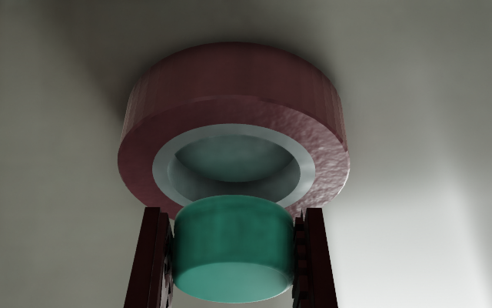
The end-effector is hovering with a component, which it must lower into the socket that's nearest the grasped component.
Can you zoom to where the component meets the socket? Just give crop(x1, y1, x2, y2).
crop(120, 88, 340, 308)
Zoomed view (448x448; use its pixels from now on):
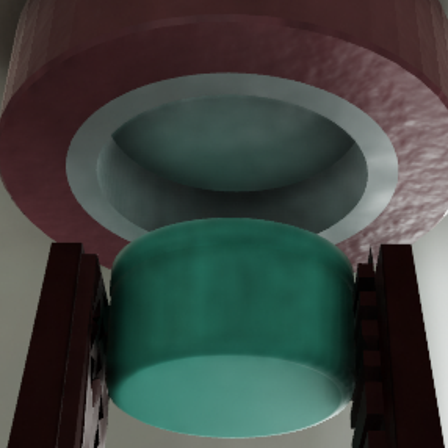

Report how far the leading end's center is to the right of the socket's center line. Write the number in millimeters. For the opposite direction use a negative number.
+0.3

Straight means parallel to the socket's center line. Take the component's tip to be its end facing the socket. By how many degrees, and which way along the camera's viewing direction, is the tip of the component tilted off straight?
2° toward the camera

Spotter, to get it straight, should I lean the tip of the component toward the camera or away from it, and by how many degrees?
Away from the camera, 2°

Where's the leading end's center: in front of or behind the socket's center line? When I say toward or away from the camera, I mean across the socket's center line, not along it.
behind
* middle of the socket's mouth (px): x=232, y=180
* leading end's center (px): x=232, y=279
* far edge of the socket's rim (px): x=230, y=249
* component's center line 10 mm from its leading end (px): x=231, y=347
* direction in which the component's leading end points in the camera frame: [0.00, -0.82, 0.57]
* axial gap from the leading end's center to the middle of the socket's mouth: 8.8 mm
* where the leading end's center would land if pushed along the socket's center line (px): x=233, y=224
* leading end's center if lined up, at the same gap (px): x=231, y=236
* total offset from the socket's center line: 11.1 mm
